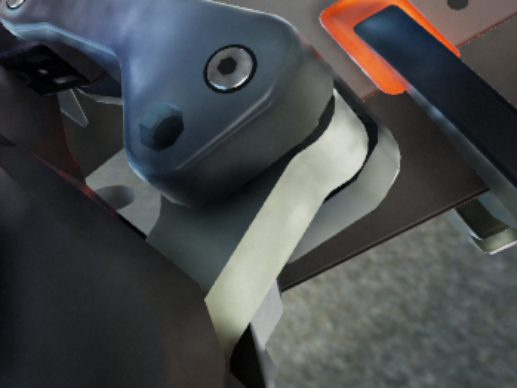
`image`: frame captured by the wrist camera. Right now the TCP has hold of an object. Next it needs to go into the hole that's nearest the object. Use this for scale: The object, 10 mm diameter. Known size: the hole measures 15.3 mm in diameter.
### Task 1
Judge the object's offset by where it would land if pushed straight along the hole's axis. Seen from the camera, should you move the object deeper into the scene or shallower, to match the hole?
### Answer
Shallower
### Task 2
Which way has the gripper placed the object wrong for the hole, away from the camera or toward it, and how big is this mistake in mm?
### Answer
Away from the camera, 6 mm.
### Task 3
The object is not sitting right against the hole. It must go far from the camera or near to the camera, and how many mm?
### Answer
Near to the camera, by 6 mm.
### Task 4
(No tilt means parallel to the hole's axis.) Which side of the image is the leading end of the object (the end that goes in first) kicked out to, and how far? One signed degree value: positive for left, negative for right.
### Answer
-23°
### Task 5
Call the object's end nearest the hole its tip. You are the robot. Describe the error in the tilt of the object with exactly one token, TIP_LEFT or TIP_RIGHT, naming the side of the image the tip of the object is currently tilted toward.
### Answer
TIP_RIGHT
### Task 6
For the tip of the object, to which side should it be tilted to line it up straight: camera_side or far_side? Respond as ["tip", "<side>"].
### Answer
["tip", "camera_side"]
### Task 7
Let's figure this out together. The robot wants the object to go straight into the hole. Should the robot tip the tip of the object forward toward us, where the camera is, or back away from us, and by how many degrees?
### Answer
Forward toward us, 7 degrees.
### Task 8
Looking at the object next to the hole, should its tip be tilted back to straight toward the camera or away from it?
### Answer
Its tip should be tilted back toward the camera.
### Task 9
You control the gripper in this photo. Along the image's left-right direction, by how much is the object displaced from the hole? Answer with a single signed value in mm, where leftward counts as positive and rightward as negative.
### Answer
+1 mm
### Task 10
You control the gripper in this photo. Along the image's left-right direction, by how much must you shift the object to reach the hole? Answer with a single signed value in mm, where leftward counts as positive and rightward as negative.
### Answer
-1 mm
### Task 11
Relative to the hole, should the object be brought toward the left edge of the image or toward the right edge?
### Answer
It should be brought toward the right edge.
